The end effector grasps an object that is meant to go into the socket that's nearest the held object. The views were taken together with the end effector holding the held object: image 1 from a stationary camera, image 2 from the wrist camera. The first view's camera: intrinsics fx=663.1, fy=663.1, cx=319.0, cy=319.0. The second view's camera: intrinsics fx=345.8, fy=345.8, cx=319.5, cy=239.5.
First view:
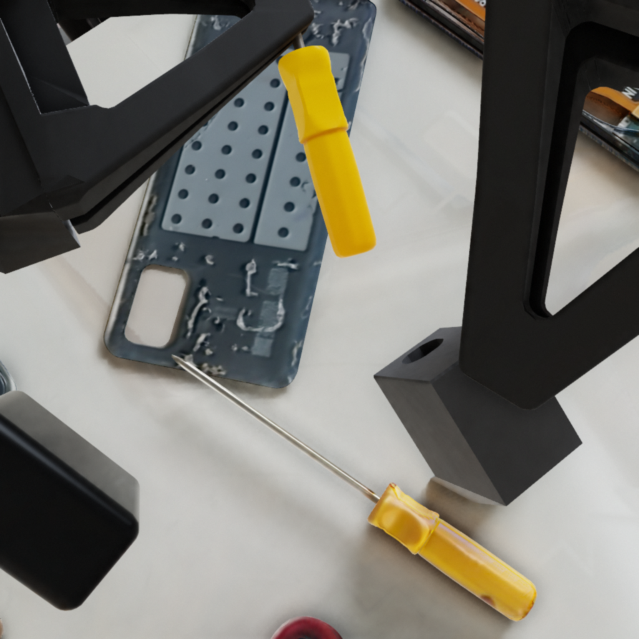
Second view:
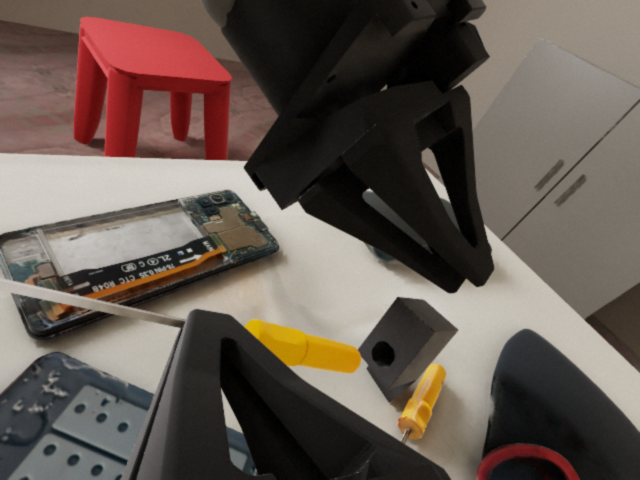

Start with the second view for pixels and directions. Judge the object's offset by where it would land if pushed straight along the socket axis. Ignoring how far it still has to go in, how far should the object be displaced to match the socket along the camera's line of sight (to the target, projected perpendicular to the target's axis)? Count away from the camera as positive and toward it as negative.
+2.8 mm
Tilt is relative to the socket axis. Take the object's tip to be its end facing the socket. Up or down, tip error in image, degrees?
Down 14°
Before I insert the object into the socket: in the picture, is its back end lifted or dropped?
Lifted
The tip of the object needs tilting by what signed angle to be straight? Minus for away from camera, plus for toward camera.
-8°
